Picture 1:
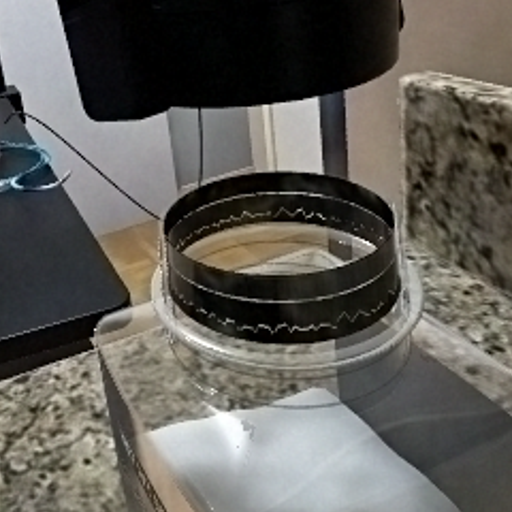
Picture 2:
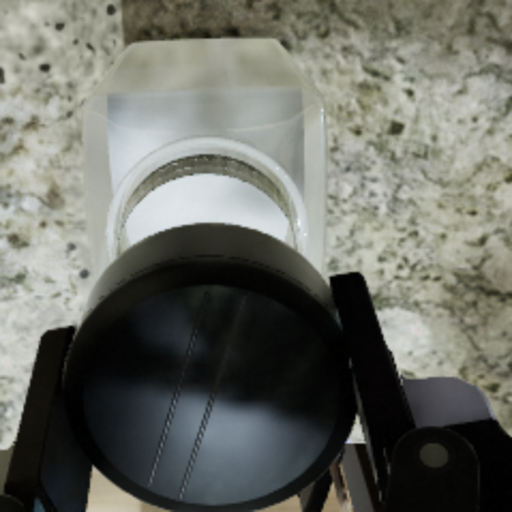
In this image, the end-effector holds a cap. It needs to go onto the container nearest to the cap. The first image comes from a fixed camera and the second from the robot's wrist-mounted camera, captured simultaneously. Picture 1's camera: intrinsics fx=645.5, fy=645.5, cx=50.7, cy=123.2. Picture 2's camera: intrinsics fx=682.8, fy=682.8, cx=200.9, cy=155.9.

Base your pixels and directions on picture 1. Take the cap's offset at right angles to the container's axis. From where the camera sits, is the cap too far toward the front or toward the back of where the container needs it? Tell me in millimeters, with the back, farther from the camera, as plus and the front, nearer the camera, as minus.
+2.7 mm
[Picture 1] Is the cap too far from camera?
Yes
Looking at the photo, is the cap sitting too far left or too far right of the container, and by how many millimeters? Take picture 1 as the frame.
Too far left, 2.4 mm
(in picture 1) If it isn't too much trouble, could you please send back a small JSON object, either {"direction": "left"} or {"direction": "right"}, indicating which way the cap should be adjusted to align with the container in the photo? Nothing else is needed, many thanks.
{"direction": "right"}
